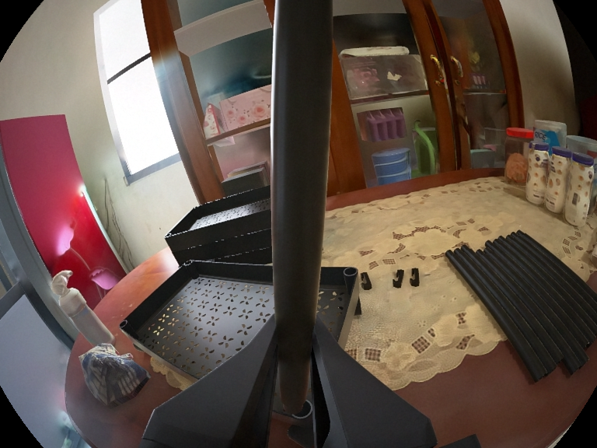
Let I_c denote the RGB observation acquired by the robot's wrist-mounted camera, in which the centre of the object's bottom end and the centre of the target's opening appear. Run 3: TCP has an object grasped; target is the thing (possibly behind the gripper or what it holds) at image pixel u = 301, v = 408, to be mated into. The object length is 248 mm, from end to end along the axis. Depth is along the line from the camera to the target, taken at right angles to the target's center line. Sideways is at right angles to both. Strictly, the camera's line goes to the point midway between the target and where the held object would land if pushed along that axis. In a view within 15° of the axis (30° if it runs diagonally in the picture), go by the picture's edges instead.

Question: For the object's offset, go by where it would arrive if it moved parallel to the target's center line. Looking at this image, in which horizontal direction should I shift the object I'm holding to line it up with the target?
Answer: To the right.
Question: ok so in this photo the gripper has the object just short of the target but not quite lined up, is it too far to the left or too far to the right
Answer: too far to the left
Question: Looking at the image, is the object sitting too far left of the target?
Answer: Yes
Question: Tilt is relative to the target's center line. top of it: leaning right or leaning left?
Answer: right
